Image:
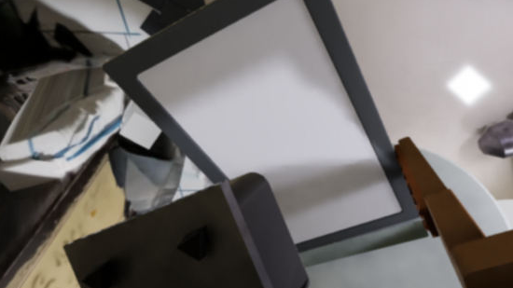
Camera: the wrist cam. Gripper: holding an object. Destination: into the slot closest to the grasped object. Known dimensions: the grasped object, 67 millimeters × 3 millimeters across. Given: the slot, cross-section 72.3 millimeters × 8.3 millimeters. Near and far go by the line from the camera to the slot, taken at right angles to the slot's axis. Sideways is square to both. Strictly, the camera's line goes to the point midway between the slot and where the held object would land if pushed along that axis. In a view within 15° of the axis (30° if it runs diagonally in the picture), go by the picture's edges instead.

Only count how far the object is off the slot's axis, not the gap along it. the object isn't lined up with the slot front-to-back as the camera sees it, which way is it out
back, away from the camera
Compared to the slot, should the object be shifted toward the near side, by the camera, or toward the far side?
Toward the near side, 2.2 mm.
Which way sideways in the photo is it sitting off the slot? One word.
right
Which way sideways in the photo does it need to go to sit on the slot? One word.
left
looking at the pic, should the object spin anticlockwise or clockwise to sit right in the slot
clockwise
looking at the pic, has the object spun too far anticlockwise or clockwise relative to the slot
anticlockwise
